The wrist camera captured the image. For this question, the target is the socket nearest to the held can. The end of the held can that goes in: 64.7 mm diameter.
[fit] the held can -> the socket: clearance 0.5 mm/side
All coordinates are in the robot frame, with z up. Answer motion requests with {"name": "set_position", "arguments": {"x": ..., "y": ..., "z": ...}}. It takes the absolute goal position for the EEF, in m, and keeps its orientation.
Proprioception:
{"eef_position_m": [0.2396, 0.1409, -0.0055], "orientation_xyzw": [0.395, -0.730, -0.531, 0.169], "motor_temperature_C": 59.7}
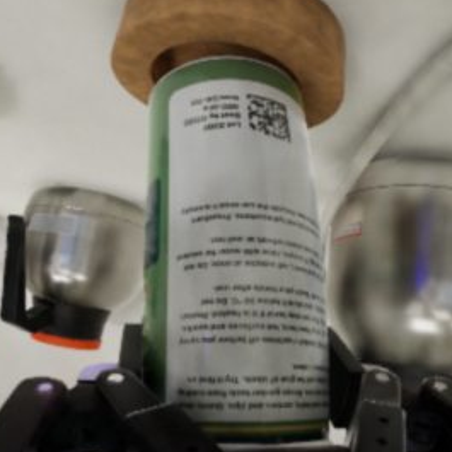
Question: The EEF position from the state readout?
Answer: [0.2396, 0.1409, -0.0055]
